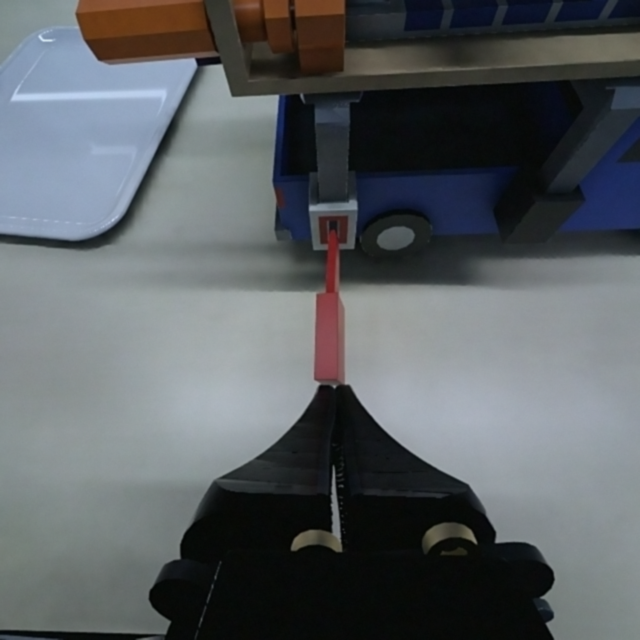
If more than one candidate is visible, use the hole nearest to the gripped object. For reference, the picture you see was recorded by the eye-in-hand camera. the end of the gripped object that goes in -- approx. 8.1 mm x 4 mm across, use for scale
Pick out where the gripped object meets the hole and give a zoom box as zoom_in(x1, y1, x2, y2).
zoom_in(270, 180, 390, 300)
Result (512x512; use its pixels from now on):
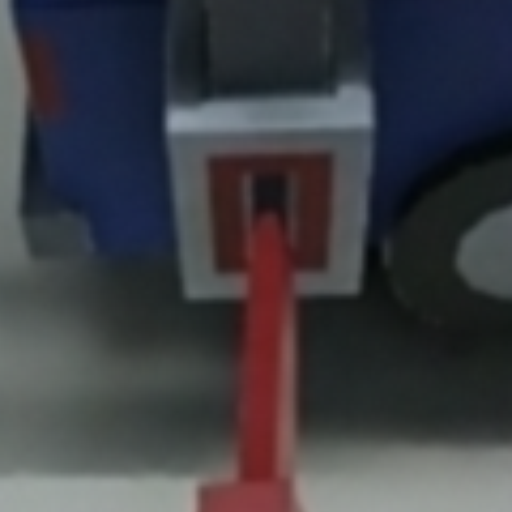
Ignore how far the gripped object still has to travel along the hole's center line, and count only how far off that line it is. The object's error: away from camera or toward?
Toward the camera.
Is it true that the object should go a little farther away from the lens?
Yes
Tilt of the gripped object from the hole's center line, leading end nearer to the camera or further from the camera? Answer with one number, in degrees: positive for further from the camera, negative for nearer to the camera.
-4
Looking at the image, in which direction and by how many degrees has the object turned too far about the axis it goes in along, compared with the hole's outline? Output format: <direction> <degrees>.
counterclockwise 11
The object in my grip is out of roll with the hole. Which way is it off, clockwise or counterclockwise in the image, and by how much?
Counterclockwise, by 11°.
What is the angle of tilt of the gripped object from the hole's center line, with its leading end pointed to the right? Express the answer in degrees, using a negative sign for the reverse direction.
1
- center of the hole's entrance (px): (270, 215)
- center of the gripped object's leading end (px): (273, 227)
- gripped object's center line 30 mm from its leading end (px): (270, 471)
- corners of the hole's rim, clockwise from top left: (248, 177), (293, 176), (291, 251), (249, 252)
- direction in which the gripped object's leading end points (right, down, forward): [0.02, -0.95, 0.32]
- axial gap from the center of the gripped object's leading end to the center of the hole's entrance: 4 mm
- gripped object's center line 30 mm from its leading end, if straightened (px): (277, 462)
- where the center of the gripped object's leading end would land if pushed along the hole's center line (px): (272, 200)
